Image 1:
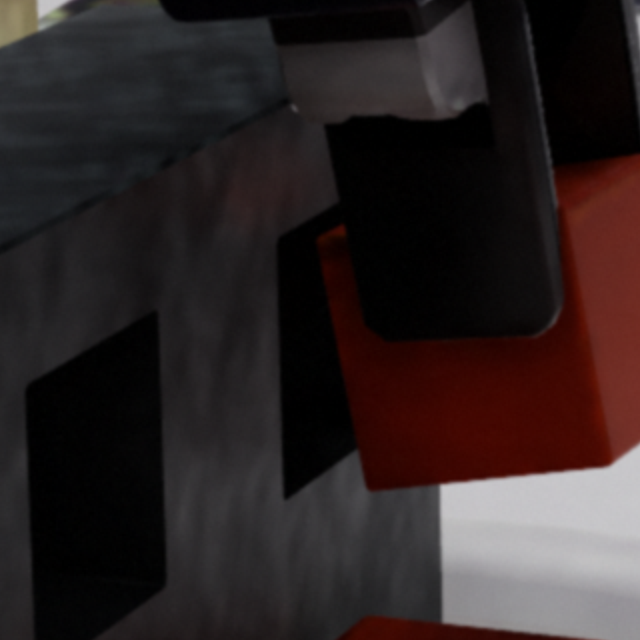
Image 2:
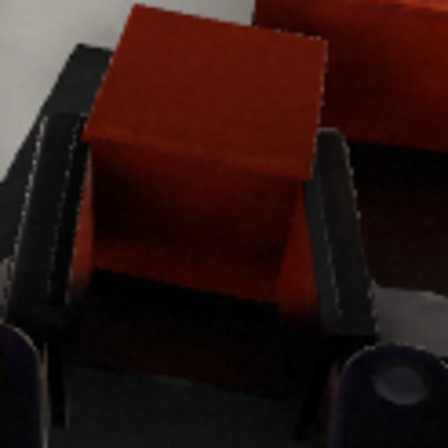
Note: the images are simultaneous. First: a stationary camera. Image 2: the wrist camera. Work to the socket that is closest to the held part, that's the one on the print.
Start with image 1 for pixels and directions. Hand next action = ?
Tilt the held part's rear end 10° toward the bottom of the picture and 5° away from the viewer, pivoting on its leading end. Move the held part 0.8 mm toward the bottom of the picture and 2.3 mm away from the viewer. Then guide it straight in.
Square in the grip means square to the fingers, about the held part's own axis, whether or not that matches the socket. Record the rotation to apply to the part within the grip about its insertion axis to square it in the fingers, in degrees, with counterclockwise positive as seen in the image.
+9°
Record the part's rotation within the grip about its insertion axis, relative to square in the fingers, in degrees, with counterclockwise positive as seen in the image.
-9°
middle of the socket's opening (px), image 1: [333, 336]
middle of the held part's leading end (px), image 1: [393, 333]
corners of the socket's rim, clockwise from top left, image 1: [276, 238], [382, 176], [387, 427], [283, 502]
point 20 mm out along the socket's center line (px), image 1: [506, 350]
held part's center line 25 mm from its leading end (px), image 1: [605, 309]
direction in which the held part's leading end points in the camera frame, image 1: [-0.91, 0.12, 0.40]
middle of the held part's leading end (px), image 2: [194, 215]
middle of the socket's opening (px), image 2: [178, 245]
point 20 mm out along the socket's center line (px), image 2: [190, 145]
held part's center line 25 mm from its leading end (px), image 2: [211, 101]
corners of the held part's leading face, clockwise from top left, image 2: [123, 134], [297, 168], [276, 306], [77, 265]
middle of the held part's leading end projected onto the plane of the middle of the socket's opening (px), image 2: [189, 252]
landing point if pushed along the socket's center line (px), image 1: [326, 328]
